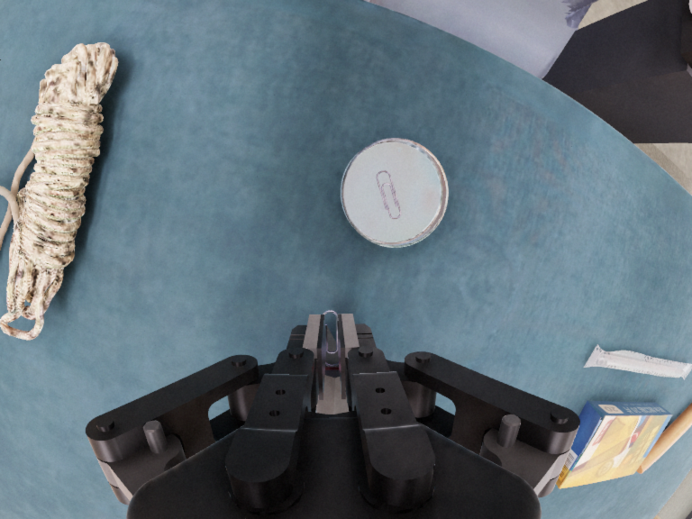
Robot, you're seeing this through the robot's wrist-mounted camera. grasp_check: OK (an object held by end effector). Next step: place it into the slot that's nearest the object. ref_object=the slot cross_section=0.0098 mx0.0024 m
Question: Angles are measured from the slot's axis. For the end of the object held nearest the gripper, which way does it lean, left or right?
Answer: left

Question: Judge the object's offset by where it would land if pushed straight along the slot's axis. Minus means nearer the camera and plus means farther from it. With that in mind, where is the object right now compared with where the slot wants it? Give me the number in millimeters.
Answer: +1.5 mm

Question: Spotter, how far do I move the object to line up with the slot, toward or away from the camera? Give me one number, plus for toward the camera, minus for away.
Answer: +1.5 mm

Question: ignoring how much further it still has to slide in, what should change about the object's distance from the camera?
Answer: make it closer
